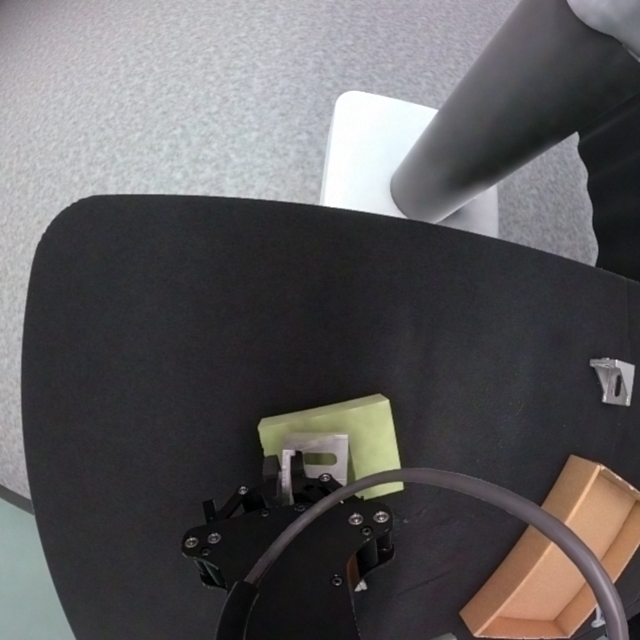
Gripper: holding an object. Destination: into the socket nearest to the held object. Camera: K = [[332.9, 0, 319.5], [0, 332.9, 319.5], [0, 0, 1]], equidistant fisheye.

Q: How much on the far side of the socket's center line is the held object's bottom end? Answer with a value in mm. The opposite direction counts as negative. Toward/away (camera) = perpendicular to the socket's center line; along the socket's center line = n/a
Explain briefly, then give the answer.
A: Leading end at (315, 456), socket at (320, 466)
Gap along the axis ≈ 2.5 mm
Pushed straight in, it lands at (315, 455)
Its miss has a component of 12.3 px closer to the camera
Scale that way ≈ 1.39 px/mm
Offset = 12.3 / 1.39 = 8.8 mm
=> -8.8
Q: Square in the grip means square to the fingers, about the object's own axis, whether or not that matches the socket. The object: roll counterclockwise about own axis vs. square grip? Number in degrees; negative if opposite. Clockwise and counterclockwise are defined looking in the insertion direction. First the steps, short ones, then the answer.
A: Across its leading end, its midline runs from (287, 455) to (343, 456)
Square in the fingers, that would run from (287, 461) to (342, 451)
So it's rolled about 12° clockwise
=> -12
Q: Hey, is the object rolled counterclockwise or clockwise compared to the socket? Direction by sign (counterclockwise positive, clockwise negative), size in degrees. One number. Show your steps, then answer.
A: Across its leading end, its midline runs from (287, 455) to (343, 456)
Matched to the socket, that would run from (287, 461) to (342, 450)
So it's rolled about 13° clockwise
=> -13
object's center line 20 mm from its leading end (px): (316, 467)
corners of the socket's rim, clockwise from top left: (281, 448), (347, 434), (357, 483), (294, 496)
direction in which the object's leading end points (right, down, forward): [-0.06, 0.08, 1.00]
